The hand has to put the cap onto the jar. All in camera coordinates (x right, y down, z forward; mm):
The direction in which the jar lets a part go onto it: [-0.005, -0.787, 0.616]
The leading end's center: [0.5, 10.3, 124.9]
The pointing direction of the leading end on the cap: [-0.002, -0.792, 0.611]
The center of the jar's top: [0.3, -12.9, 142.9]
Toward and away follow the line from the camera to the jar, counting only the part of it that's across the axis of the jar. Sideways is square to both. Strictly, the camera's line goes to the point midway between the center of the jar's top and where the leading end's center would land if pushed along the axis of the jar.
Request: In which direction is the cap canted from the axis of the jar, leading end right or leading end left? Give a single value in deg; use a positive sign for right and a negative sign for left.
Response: +0.1

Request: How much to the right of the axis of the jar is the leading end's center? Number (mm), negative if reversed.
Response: +0.1

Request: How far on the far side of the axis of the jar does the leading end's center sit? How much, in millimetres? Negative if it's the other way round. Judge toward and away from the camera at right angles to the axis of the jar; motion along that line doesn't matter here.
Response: +0.1

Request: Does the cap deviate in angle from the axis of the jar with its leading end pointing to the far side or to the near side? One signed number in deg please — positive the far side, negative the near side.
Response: -0.4
